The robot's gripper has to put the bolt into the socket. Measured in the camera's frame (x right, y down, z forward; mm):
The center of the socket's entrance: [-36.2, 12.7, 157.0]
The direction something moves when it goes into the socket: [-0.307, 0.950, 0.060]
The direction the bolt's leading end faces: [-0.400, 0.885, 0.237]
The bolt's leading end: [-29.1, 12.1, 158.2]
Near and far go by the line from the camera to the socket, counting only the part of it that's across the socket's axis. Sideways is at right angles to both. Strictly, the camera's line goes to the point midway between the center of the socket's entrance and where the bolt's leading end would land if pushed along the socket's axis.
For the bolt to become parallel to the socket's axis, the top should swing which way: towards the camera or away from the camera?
away

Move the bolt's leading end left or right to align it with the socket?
left

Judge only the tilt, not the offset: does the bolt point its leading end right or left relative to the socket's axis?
left
